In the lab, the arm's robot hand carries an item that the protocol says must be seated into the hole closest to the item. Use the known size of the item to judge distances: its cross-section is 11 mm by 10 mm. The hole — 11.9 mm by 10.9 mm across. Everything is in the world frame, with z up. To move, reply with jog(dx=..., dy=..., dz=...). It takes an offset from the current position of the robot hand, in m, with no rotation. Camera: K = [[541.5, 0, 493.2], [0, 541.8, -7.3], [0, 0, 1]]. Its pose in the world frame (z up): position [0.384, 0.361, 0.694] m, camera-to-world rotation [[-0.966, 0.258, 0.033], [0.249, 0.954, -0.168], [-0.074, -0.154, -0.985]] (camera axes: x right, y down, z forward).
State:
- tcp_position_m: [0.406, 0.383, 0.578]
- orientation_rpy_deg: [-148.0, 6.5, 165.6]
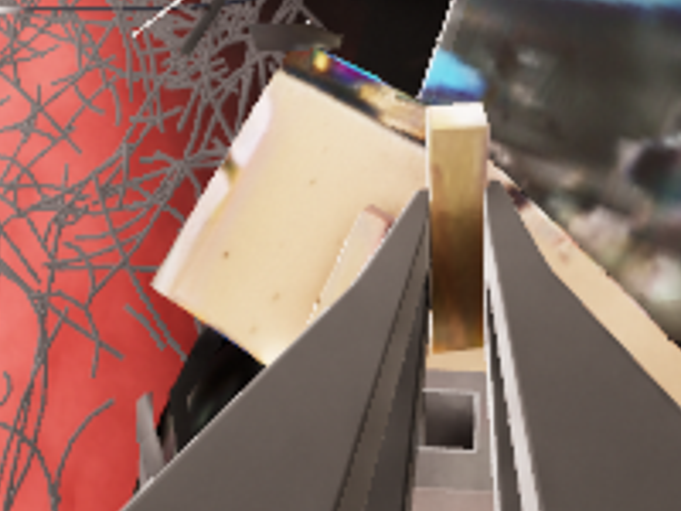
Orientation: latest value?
[-148.0, 6.5, 165.6]

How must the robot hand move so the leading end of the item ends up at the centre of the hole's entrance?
jog(dx=0.006, dy=0.016, dz=-0.002)
